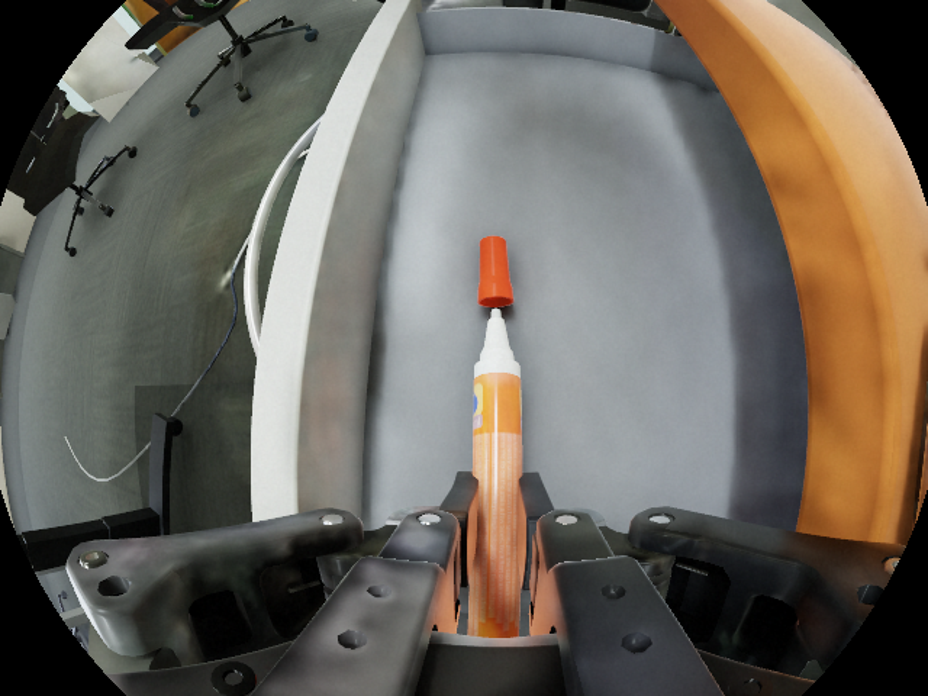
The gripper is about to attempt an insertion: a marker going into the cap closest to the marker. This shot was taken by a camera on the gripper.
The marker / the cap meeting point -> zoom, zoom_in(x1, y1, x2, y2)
zoom_in(440, 250, 590, 400)
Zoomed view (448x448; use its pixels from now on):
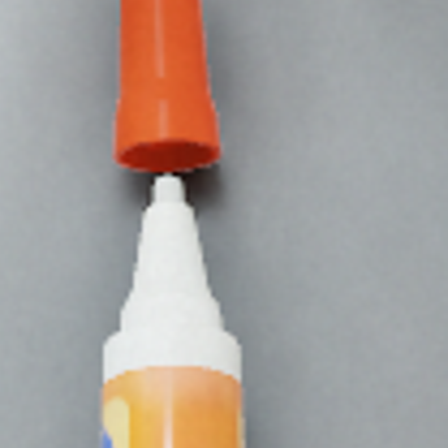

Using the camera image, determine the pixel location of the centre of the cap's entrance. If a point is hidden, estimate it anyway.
[167, 156]

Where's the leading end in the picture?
[168, 179]

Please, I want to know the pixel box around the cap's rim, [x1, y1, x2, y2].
[120, 141, 215, 170]

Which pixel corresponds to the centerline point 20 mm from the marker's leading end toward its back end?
[171, 322]

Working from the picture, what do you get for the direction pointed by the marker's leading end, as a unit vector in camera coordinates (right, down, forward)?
[0.03, -0.90, 0.44]

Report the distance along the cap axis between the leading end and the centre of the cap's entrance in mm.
4 mm

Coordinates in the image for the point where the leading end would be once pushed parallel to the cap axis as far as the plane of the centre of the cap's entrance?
[166, 146]

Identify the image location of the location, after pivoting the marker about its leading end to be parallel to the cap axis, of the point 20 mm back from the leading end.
[174, 334]

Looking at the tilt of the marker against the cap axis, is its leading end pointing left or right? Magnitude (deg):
0.9° right

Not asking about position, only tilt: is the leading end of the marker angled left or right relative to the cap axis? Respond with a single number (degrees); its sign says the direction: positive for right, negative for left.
0.9

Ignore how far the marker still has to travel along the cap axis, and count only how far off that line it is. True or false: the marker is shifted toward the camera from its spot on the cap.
True

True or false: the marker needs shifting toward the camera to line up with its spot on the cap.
False

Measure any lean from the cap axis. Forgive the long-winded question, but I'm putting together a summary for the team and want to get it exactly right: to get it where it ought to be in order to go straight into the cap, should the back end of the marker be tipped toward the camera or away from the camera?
Away

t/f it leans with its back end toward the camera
true

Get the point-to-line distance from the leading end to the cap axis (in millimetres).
4
